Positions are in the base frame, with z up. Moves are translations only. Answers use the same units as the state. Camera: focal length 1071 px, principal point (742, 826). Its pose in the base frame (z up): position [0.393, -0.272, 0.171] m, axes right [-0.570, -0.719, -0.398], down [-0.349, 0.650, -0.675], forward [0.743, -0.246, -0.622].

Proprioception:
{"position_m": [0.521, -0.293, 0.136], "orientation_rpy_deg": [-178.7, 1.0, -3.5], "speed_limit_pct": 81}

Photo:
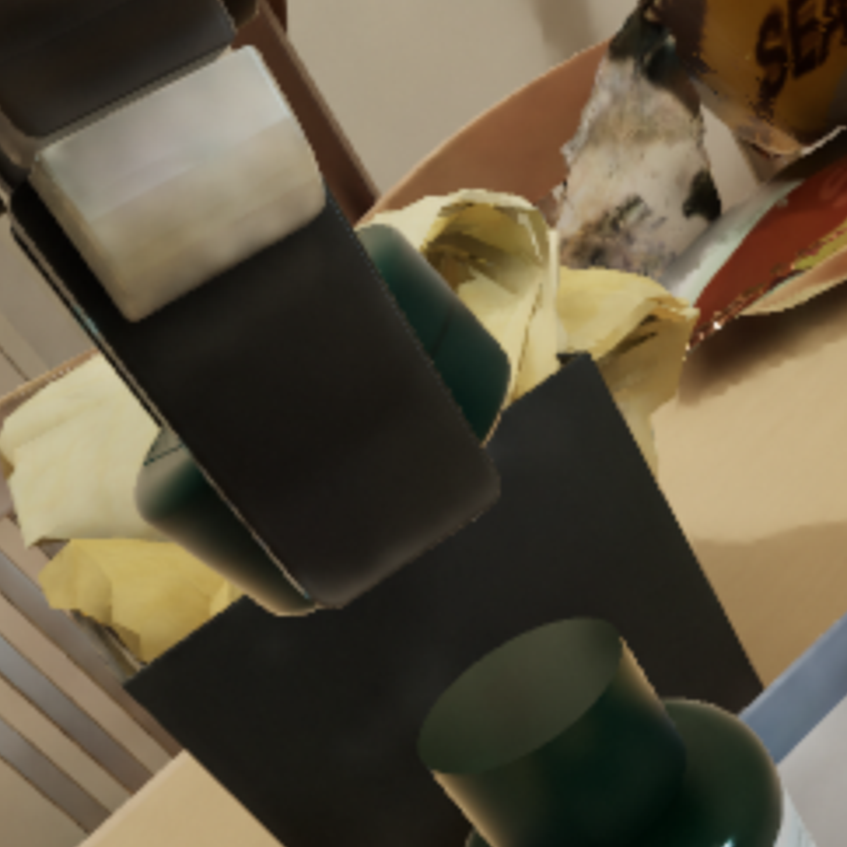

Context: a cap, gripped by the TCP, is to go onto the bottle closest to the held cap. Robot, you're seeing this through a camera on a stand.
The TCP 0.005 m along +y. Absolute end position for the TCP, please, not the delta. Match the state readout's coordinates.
[0.521, -0.288, 0.136]
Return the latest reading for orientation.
[-178.7, 1.0, -3.5]
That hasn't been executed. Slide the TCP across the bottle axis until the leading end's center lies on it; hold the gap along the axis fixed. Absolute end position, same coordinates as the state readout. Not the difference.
[0.522, -0.292, 0.136]
